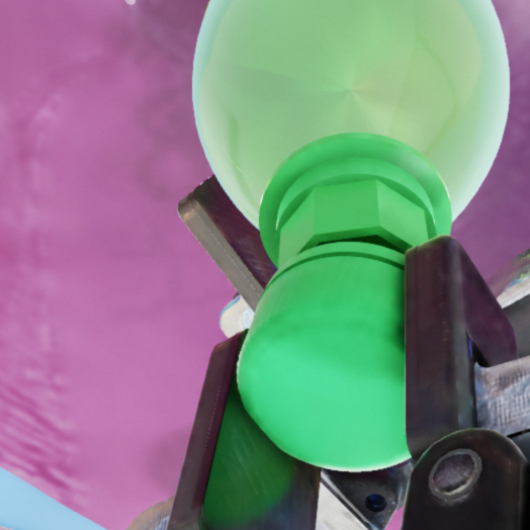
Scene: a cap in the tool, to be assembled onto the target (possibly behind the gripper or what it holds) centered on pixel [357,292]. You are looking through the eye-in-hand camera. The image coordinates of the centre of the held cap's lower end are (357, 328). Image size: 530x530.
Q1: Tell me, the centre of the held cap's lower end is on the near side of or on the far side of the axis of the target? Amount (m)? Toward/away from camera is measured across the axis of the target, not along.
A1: far side, 0.003 m

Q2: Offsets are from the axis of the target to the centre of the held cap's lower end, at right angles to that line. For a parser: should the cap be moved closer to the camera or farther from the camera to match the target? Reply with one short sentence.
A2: It should be moved closer to the camera.

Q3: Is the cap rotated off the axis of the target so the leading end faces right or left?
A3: right

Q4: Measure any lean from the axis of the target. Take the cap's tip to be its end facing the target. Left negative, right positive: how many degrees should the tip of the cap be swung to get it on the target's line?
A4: -9°

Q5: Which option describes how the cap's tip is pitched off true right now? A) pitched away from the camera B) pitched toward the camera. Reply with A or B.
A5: A

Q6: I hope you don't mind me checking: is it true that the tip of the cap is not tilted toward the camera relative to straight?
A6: Yes
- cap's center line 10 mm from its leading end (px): (347, 370)
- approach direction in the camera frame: [-0.01, -0.69, 0.72]
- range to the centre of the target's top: 12.4 cm
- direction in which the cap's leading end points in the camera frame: [0.15, -0.61, 0.78]
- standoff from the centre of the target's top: 0.005 m
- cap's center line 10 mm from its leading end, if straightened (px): (358, 376)
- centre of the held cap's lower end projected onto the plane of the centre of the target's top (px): (356, 306)
